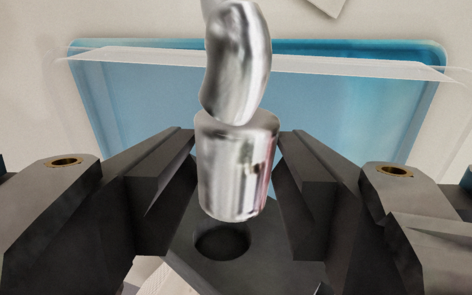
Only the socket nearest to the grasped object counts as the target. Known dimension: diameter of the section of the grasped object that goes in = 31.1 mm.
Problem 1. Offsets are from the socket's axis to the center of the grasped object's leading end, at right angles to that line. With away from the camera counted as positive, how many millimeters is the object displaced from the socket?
-5.5 mm
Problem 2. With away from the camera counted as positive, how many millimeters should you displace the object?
5.5 mm
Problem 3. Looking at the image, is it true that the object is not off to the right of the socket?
No
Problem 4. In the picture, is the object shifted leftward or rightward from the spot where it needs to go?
It's shifted rightward.
